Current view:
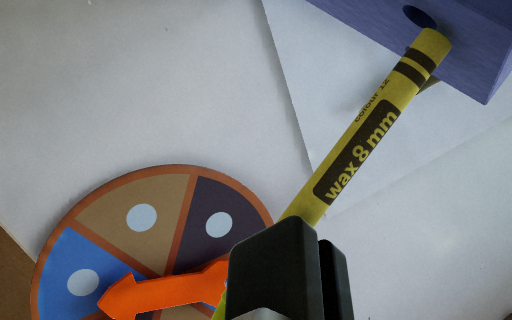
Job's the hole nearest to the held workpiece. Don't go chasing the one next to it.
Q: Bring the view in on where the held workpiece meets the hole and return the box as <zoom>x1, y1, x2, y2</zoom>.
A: <zoom>342, 0, 512, 170</zoom>
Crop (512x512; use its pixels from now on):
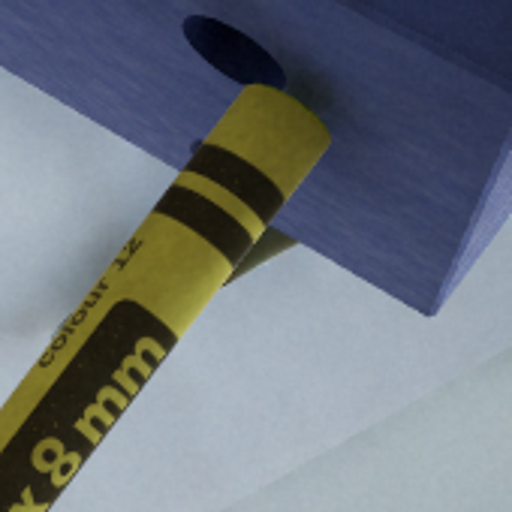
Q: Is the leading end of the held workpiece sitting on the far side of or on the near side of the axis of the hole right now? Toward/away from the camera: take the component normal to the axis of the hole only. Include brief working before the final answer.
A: Leading end at (289, 112), hole at (233, 54)
Gap along the axis ≈ 2.2 mm
Pushed straight in, it lands at (306, 90)
Its miss has a component of 10.9 px to the near side
Scale that way ≈ 4.65 px/mm
Offset = 10.9 / 4.65 = 2.3 mm
=> near side
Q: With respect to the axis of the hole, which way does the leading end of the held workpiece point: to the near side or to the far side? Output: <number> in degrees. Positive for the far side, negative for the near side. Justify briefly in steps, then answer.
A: If it were straight, the held workpiece would be seen about 70° from end-on
It's seen about 73° from end-on
Its rear end leans 73 - 70 = 3° to the far side, so its leading end points to the near side
=> -3
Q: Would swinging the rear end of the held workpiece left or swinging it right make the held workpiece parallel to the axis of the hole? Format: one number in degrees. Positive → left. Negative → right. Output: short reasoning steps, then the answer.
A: Leading end at (289, 112)
30 mm back along its center line: (58, 415)
If it were straight, that would be at (64, 417)
The difference has a component of 6.4 px left
At about 12.57 px/mm, that's 6.4 / 12.57 = 0.5 mm
Its rear end leans asin(0.5 / 30) = 1° that way, so its leading end points right
=> -1
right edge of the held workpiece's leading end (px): (332, 141)
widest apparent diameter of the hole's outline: 122 px
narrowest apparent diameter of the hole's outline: 45 px
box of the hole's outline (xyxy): [181, 15, 286, 92]
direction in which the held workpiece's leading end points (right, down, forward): [0.60, -0.80, -0.07]
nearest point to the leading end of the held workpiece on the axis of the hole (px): (217, 76)
